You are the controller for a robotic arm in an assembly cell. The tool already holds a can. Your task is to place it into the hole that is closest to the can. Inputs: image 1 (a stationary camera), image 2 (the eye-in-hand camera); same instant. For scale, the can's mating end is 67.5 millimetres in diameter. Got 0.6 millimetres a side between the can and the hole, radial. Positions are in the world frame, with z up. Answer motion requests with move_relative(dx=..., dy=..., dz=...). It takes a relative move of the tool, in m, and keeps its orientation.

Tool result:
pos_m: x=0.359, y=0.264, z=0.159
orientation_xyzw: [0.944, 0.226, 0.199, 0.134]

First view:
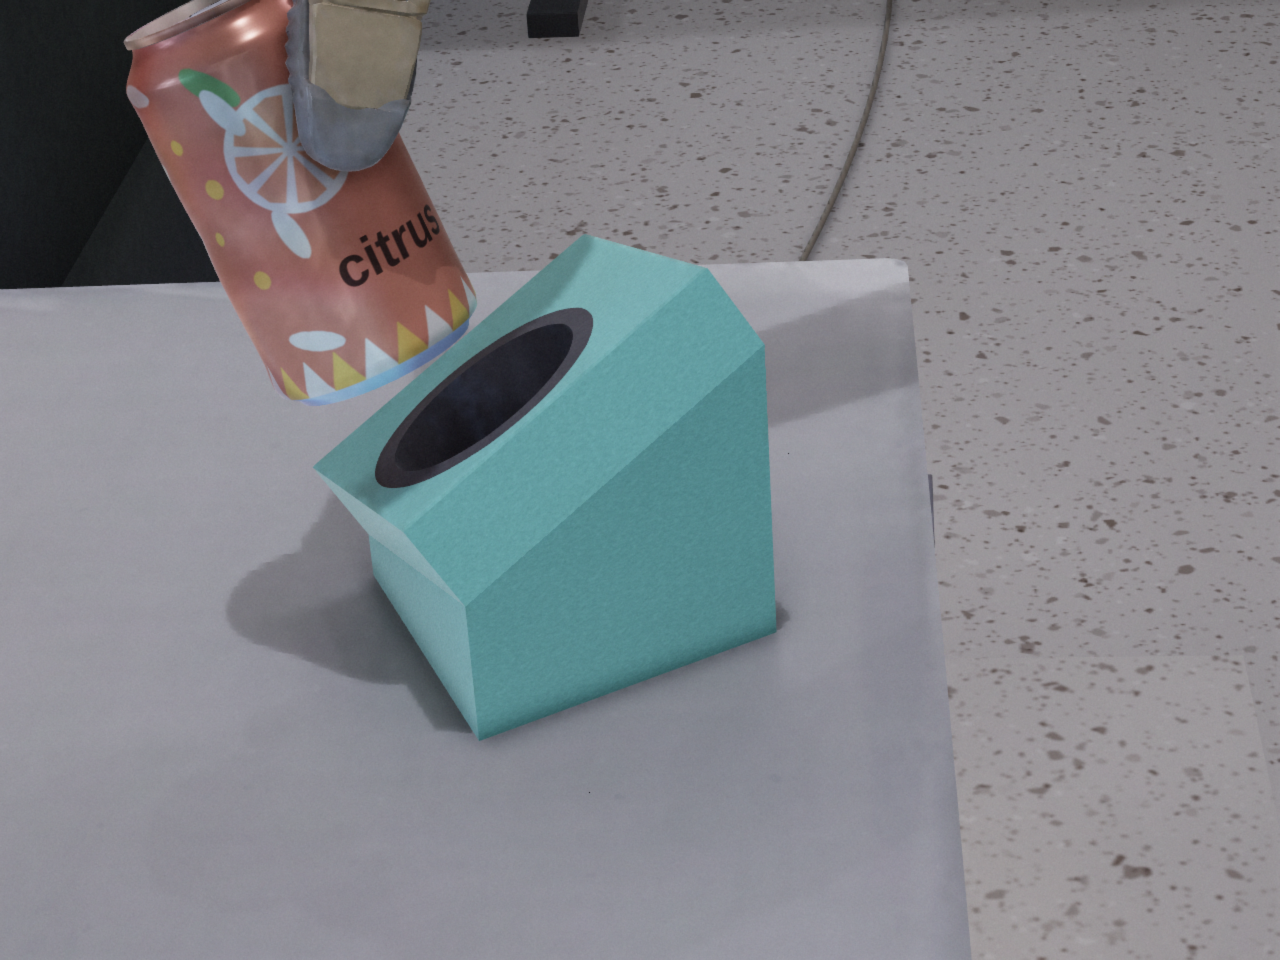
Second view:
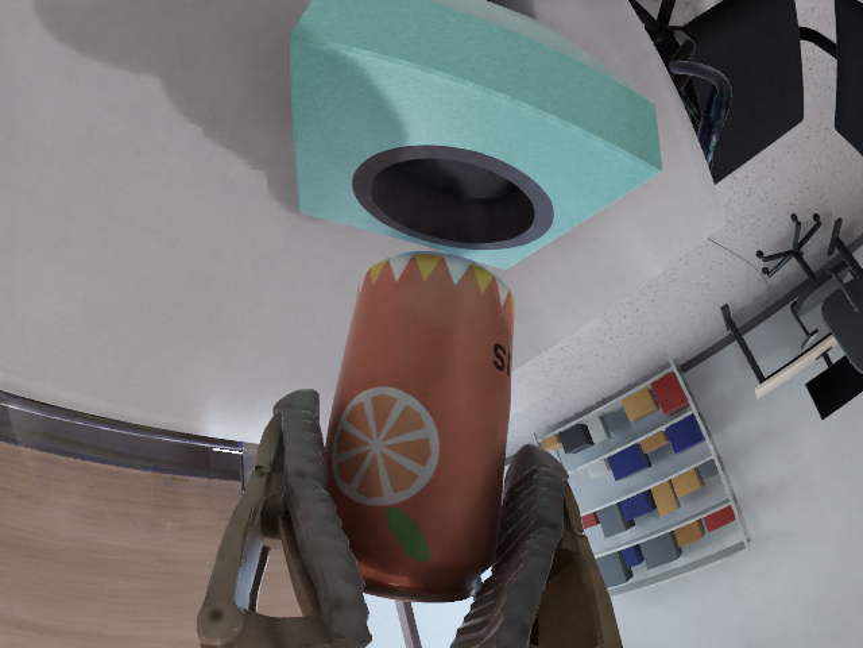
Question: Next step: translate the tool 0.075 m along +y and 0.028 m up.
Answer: move_relative(dx=0.000, dy=0.075, dz=0.028)
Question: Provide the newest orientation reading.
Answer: [0.944, 0.226, 0.199, 0.134]
